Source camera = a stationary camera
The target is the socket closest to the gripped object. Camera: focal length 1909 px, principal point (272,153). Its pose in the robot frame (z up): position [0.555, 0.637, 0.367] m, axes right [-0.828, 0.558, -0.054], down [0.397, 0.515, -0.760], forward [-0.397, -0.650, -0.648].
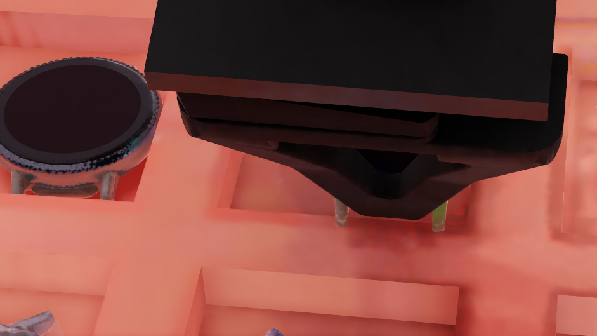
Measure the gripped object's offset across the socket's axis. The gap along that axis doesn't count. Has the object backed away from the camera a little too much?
No

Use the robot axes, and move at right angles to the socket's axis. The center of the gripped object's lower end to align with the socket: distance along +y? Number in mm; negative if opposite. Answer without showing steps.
-20

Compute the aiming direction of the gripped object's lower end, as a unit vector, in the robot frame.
[-0.22, -0.27, -0.94]

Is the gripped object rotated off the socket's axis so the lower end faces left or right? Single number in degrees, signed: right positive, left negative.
1

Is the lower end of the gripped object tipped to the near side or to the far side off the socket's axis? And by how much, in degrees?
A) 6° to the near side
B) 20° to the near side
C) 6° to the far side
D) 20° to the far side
D

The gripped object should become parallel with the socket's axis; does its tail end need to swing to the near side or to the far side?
Far side

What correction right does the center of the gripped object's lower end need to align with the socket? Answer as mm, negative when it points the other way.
-8

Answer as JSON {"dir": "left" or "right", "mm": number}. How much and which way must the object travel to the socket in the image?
{"dir": "left", "mm": 8}

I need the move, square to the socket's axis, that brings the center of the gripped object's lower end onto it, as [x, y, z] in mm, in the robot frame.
[-3.9, -20.1, 0.0]

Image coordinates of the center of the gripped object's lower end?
(396,131)

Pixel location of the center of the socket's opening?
(358,119)

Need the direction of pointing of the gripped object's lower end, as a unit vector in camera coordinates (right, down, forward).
[0.08, 0.49, 0.87]

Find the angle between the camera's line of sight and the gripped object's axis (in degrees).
30°

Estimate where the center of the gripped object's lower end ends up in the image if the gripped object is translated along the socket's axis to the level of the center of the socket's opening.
(396,171)

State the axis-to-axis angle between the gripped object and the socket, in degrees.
20°

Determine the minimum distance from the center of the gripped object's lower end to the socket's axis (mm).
21 mm
